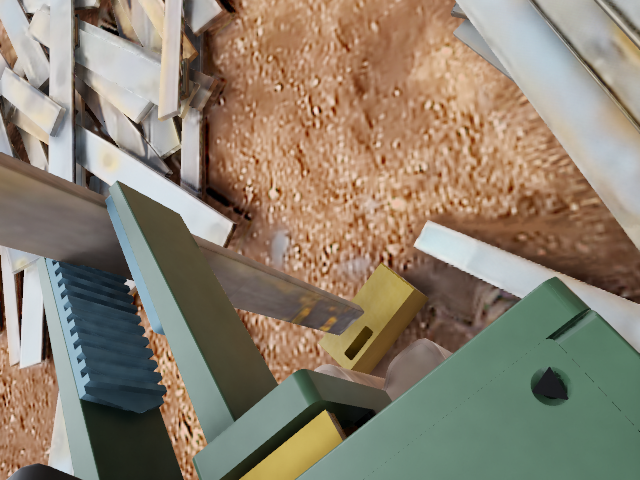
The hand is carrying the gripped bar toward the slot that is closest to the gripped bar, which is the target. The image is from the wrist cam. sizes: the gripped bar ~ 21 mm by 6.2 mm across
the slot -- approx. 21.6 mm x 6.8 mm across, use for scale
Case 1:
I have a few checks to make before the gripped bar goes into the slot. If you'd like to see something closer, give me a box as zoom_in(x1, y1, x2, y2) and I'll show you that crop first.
zoom_in(280, 280, 390, 390)
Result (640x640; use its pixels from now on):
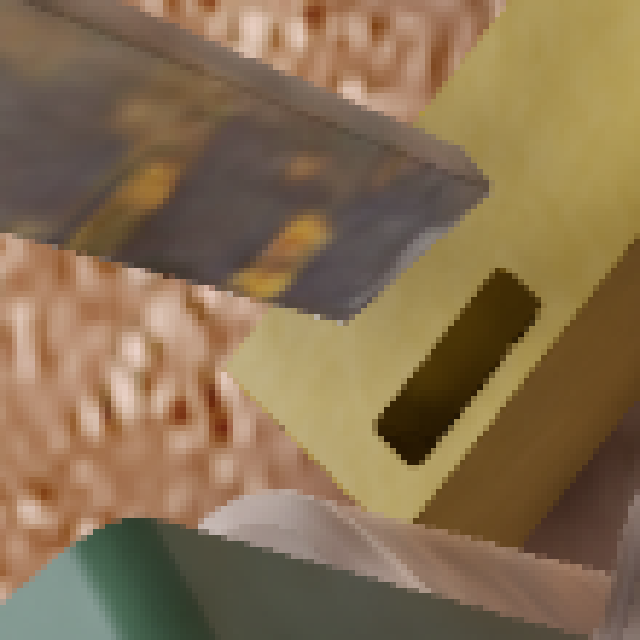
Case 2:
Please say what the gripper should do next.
Twist the gripped bar 10.2 degrees counterclockwise, as seen from its tail end. Move the gripped bar 10.5 mm down in the image and 5.5 mm toward the camera. Then push it straight in.
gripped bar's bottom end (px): (400, 235)
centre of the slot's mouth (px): (457, 367)
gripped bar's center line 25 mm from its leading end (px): (297, 199)
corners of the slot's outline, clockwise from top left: (499, 262), (547, 305), (415, 472), (369, 427)
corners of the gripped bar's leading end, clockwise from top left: (307, 280), (458, 142), (495, 189), (342, 328)
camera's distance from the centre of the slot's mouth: 31.3 cm
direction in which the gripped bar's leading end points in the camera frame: [0.43, 0.27, 0.86]
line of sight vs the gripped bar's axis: 23.8 degrees
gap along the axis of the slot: 11.0 mm
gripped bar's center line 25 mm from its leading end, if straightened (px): (291, 193)
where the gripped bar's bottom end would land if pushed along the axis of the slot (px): (443, 252)
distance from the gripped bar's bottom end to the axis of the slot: 11.8 mm
